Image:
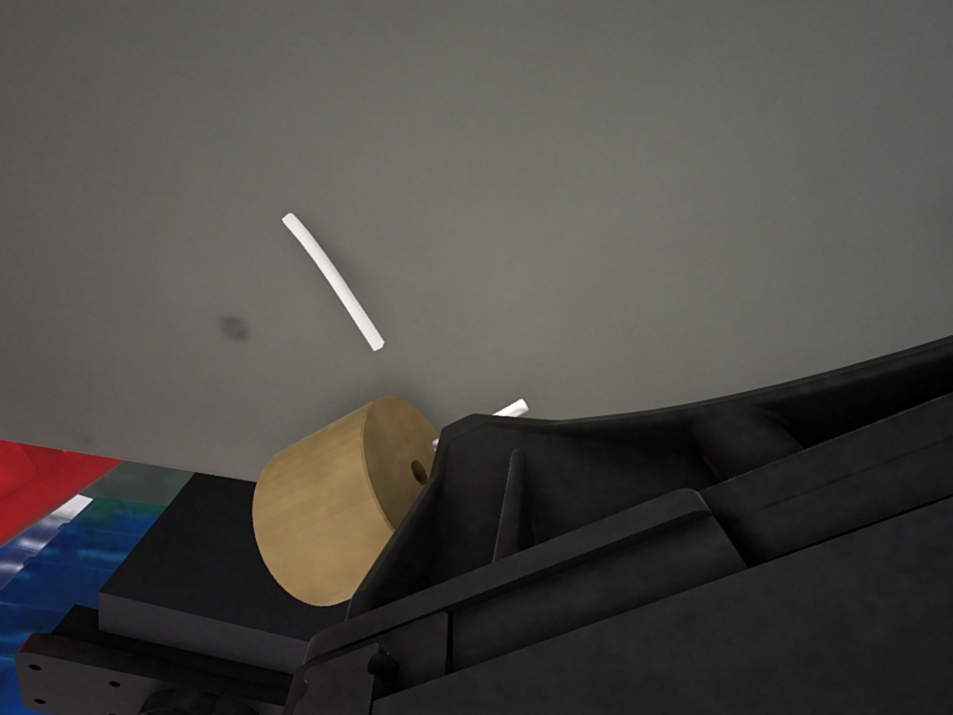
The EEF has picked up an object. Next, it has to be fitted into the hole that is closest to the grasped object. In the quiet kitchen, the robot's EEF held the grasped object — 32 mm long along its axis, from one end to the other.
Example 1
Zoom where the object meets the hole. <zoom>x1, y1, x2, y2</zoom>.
<zoom>390, 400, 490, 500</zoom>
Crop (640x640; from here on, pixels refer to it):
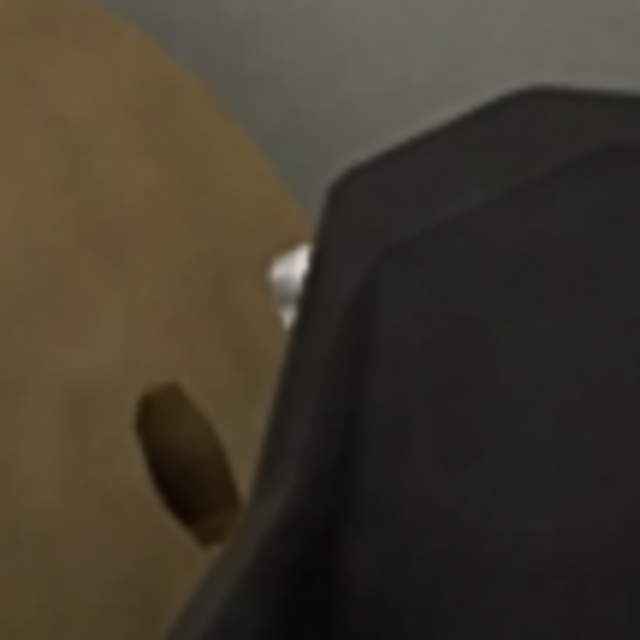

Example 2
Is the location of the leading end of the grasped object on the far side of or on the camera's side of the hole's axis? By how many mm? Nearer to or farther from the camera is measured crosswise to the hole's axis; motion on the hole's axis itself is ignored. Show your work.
Leading end at (287, 299), hole at (188, 463)
Gap along the axis ≈ 7.5 mm
Pushed straight in, it lands at (162, 359)
Its miss has a component of 17.3 px away from the camera
Scale that way ≈ 9.87 px/mm
Offset = 17.3 / 9.87 = 1.8 mm
Final answer: 1.8 mm to the far side
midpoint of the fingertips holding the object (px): (474, 181)
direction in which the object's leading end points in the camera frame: [-0.87, 0.44, 0.23]
